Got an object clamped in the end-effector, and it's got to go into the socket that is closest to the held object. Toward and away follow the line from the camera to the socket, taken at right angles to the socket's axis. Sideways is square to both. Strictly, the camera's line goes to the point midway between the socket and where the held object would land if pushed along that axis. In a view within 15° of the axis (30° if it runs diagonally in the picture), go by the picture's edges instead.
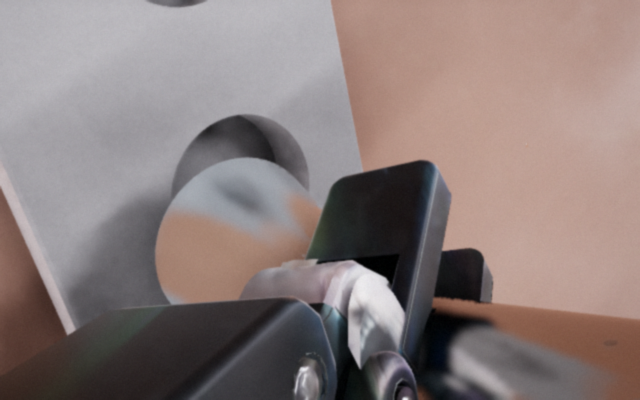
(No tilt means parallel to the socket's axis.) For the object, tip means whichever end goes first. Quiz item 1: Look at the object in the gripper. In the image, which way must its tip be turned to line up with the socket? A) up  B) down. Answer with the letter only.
B
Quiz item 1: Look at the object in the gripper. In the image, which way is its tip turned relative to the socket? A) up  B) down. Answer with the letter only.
A
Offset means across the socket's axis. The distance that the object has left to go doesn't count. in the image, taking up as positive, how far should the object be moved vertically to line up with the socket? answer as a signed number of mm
+13.2 mm
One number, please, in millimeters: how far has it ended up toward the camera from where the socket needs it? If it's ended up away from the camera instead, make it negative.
+8.8 mm
